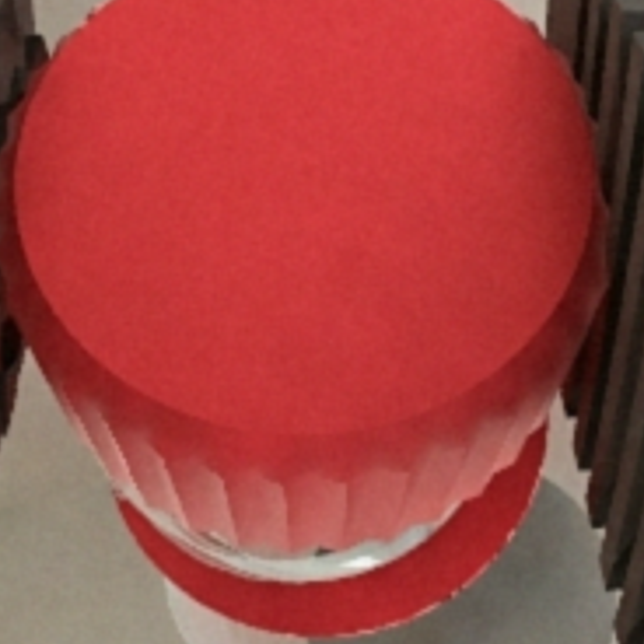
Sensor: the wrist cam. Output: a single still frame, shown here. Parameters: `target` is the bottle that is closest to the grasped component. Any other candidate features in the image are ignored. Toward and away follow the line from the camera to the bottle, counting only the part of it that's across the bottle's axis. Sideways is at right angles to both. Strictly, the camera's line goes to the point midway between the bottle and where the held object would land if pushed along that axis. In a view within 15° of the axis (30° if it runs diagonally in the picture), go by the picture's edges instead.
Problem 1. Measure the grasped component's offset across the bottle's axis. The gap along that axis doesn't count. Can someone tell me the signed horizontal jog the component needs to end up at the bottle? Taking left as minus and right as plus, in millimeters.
-2.9 mm

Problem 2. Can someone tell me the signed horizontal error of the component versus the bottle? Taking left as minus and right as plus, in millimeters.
+2.9 mm

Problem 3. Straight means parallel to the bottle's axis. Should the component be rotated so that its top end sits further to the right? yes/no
no

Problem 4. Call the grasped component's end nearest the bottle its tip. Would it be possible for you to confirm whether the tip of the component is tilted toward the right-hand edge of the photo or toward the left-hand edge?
It is tilted toward the left-hand edge.
